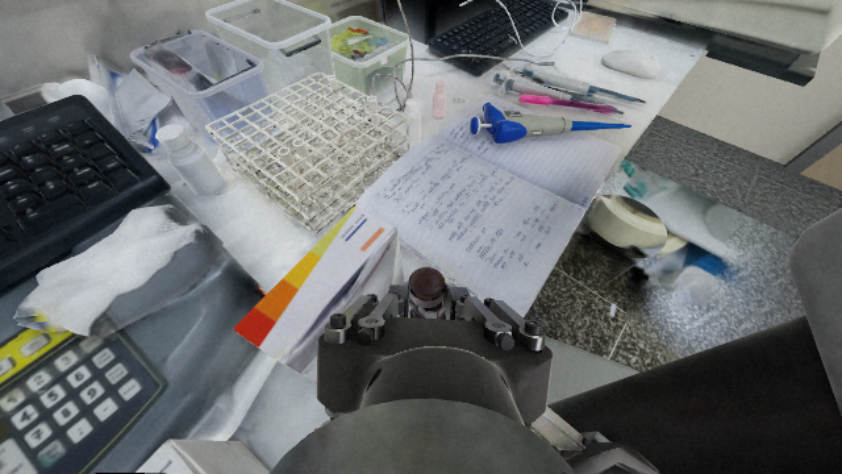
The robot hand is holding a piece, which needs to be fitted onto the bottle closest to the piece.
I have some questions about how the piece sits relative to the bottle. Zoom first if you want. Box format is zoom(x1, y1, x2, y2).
zoom(350, 240, 490, 380)
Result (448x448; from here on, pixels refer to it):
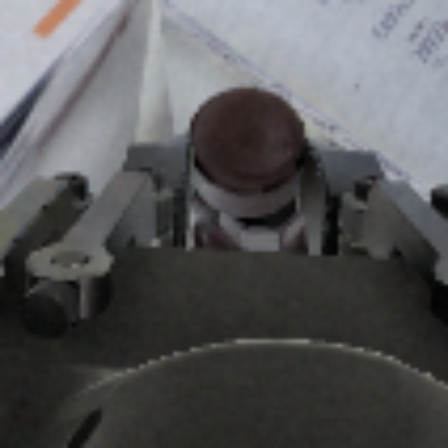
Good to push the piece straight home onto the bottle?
Not yet. Shift the piece 5 mm right and 1 mm to the near side. Then push it straight on.
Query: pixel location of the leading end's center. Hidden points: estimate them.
[246, 164]
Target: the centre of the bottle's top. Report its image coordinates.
[263, 192]
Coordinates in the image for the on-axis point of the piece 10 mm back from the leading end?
[248, 146]
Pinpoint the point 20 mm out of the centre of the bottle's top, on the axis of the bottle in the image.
[268, 158]
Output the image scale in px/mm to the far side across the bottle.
3.8
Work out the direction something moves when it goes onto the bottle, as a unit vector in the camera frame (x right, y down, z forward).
[-0.02, 0.57, 0.82]
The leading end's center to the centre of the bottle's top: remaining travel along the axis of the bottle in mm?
Hard to tell from this far: roughly 1 to 27 mm. A closer look would help.
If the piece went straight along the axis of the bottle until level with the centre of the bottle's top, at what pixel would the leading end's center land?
[244, 185]
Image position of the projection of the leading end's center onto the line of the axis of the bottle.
[266, 172]
